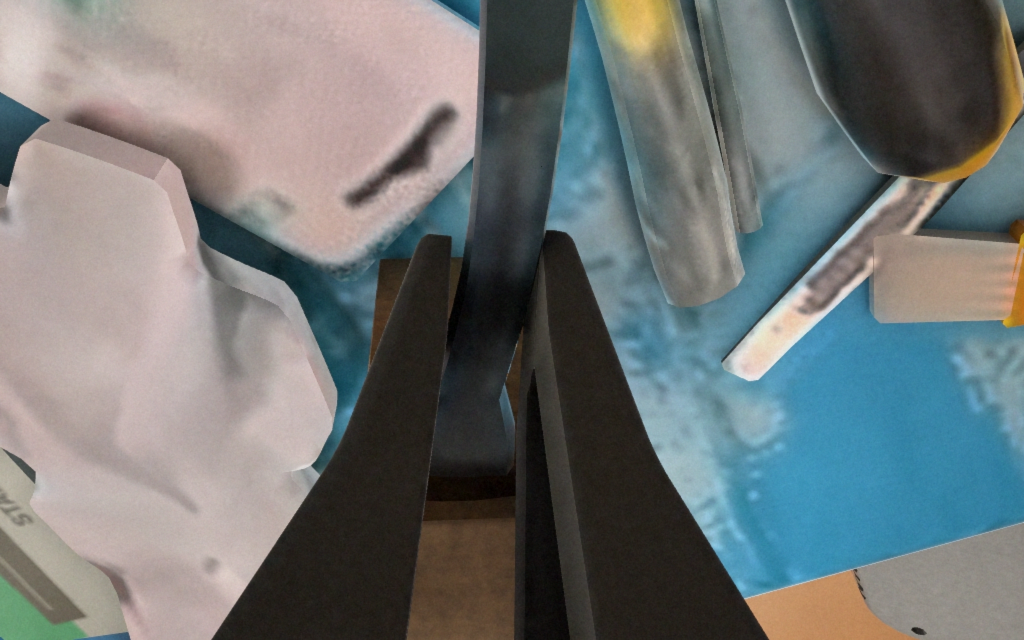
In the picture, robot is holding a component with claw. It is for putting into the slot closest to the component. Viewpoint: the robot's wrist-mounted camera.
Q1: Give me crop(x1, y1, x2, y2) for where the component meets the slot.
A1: crop(130, 40, 730, 640)
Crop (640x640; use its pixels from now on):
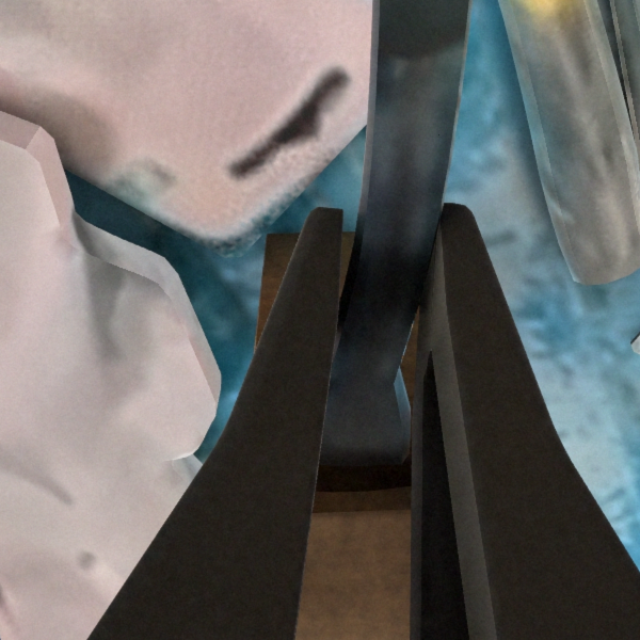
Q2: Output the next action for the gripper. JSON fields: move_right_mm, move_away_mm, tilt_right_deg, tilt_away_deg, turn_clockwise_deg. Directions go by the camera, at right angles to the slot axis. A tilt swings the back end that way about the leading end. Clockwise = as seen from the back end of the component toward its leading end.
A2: {"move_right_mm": 0.4, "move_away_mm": -0.1, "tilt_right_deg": -4, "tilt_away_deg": 21, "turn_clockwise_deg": 0}
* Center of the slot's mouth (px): (351, 468)
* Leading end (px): (347, 448)
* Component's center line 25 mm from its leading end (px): (358, 345)
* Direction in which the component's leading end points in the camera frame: [-0.10, 0.61, 0.79]
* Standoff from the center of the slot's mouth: 3.5 mm
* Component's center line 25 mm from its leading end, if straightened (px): (343, 295)
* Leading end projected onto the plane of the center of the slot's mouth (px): (348, 467)
